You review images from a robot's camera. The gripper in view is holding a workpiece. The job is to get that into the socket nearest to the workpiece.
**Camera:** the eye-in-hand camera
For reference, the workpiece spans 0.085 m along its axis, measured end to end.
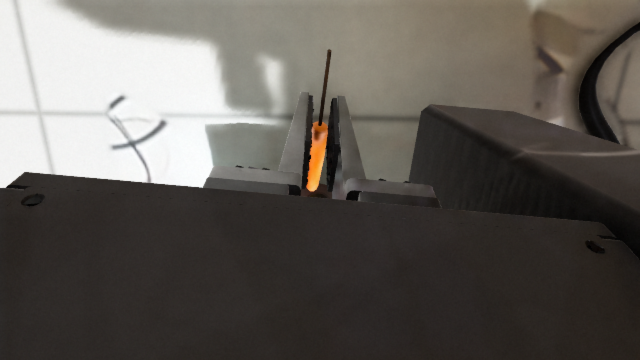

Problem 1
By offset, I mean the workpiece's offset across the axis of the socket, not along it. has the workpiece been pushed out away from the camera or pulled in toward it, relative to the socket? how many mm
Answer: pushed out away from the camera, 8.6 mm
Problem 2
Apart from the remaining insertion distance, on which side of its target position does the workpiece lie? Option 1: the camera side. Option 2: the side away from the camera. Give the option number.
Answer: 2
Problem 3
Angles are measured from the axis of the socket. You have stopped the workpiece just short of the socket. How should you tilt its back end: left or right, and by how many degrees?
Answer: Left, 4°
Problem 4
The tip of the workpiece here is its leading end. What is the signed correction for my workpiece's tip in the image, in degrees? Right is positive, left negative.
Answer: 4°
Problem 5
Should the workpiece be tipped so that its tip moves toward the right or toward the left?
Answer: Its tip should move toward the right.
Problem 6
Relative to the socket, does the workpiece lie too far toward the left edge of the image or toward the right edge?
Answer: It lies too far toward the left edge.
